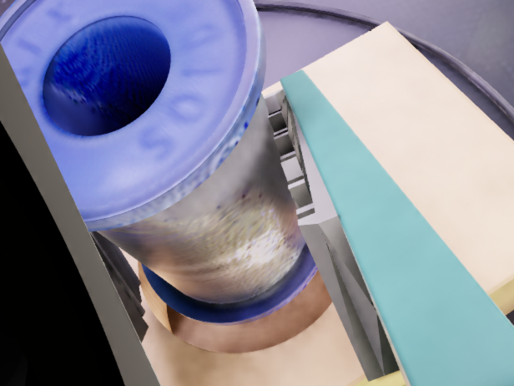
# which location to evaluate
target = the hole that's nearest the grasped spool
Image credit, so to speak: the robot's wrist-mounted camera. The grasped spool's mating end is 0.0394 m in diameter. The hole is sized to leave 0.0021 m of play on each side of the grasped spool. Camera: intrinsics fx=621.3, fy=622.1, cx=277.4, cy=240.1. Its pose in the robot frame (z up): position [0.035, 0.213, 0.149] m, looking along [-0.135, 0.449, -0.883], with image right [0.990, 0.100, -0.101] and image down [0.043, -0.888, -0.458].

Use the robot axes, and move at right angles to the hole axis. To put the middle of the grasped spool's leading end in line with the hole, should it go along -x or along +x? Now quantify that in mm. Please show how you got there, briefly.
Move right ≈ 0.2 mm, along [0.91, 0.41, 0.00]
Move to the far side ≈ -2.7 mm, along [-0.41, 0.91, 0.00]
x: 0.2 × 0.91 + -2.7 × -0.41 = 1.3 mm
Answer: +x, 1.3 mm

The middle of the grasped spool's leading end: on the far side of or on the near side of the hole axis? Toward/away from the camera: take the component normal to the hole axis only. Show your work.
Lower end at (234, 228), hole at (242, 249)
Gap along the axis ≈ 4.4 mm
Pushed straight in, it lands at (237, 238)
Its miss has a component of 11.4 px to the far side
Scale that way ≈ 4.31 px/mm
Offset = 11.4 / 4.31 = 2.6 mm
Answer: Far side

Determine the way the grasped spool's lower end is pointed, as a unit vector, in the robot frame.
[0.14, 0.12, -0.98]

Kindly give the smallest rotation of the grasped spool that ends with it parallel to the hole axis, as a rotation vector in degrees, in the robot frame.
[-7, 8, 0]

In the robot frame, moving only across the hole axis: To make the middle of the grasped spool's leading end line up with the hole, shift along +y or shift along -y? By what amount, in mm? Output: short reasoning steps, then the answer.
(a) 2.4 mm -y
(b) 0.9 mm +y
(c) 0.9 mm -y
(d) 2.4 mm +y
Move right ≈ 0.2 mm, along [0.91, 0.41, 0.00]
Move to the far side ≈ -2.7 mm, along [-0.41, 0.91, 0.00]
y: 0.2 × 0.41 + -2.7 × 0.91 = -2.4 mm
Answer: a

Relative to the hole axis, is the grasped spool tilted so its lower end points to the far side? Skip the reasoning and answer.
Yes

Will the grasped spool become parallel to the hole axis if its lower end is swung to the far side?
No

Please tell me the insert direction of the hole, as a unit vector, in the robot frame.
[0.00, 0.00, -1.00]

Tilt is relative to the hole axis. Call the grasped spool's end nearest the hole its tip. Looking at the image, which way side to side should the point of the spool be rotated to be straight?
Left

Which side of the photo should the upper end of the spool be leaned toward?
The right.
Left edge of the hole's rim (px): (139, 284)
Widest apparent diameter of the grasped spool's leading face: 199 px
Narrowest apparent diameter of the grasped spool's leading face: 172 px
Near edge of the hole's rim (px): (276, 346)
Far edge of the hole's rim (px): (214, 165)
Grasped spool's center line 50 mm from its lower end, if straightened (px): (170, 42)
